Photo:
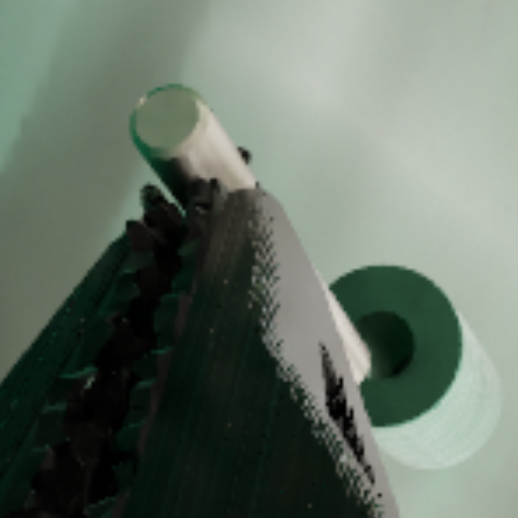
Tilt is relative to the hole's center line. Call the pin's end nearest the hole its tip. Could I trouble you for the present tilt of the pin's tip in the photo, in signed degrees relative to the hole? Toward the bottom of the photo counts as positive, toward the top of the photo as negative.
+11°
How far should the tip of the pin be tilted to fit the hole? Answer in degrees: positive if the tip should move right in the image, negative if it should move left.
-4°
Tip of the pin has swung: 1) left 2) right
2
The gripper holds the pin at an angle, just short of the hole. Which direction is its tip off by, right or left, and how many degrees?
Right, 4 degrees
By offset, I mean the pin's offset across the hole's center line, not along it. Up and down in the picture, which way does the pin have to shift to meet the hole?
Up
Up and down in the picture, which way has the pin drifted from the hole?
Down
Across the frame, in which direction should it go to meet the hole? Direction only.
right
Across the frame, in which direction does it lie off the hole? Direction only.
left
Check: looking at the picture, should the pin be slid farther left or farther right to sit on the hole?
Farther right
